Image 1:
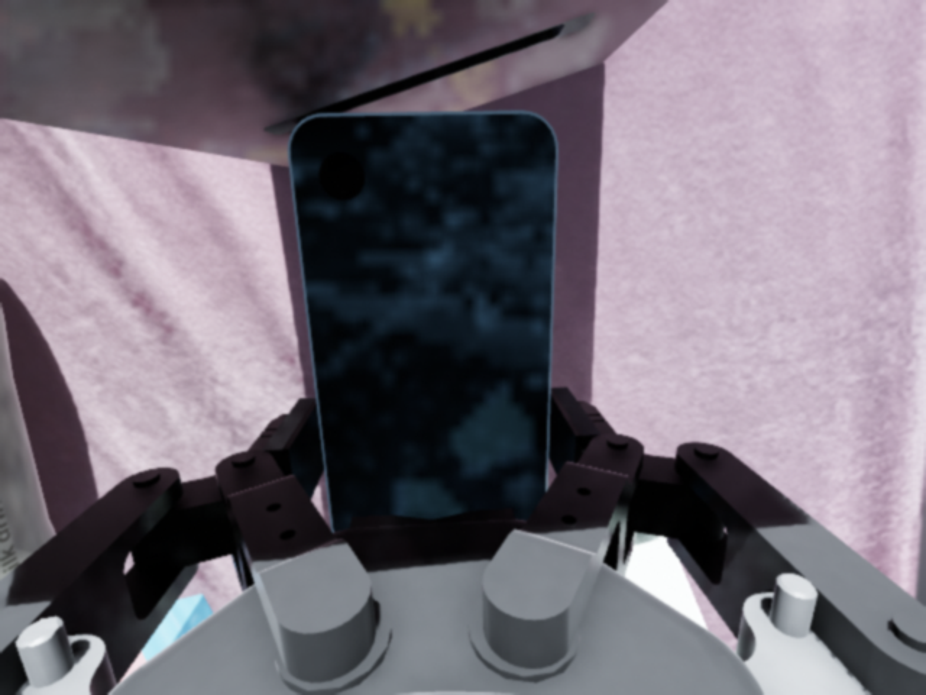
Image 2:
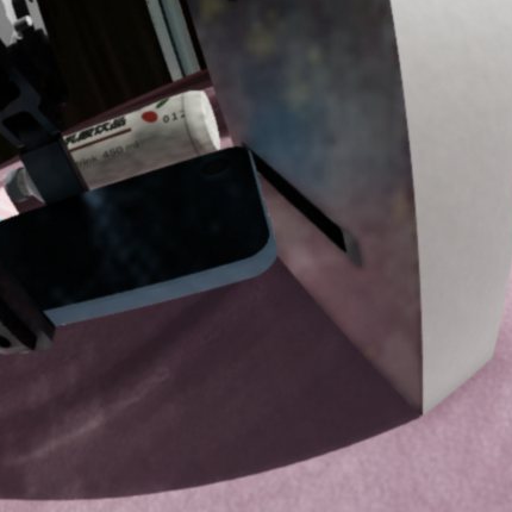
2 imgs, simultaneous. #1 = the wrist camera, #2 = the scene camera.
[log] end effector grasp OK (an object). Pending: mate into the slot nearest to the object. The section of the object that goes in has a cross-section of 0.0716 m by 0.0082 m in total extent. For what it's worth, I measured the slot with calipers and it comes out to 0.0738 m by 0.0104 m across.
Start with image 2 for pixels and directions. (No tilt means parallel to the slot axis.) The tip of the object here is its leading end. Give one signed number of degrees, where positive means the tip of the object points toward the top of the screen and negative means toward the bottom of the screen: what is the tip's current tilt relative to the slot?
-10.0

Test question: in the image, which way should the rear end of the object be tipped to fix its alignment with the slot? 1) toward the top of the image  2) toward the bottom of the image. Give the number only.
2

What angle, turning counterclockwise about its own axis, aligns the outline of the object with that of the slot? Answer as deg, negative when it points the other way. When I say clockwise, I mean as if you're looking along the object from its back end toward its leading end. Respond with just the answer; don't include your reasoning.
3.0

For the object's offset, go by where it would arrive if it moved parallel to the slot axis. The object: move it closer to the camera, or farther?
Closer

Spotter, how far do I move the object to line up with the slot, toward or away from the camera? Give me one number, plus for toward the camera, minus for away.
+1.7 mm

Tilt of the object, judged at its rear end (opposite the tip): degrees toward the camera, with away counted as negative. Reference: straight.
-12.3°

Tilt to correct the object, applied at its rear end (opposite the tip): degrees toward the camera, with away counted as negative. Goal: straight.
12.3°
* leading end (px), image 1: (422, 113)
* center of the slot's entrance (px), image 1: (425, 77)
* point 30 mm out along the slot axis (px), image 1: (459, 192)
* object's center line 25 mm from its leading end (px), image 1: (426, 211)
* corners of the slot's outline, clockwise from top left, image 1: (289, 120), (566, 22), (557, 36), (301, 125)
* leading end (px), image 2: (262, 193)
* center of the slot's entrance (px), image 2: (287, 191)
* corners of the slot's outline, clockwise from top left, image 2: (247, 147), (341, 228), (347, 254), (253, 167)
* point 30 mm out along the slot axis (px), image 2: (213, 229)
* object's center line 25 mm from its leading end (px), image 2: (197, 212)
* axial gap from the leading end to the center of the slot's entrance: 8.2 mm
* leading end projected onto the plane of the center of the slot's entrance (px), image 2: (282, 183)
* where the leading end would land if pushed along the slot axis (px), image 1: (412, 80)
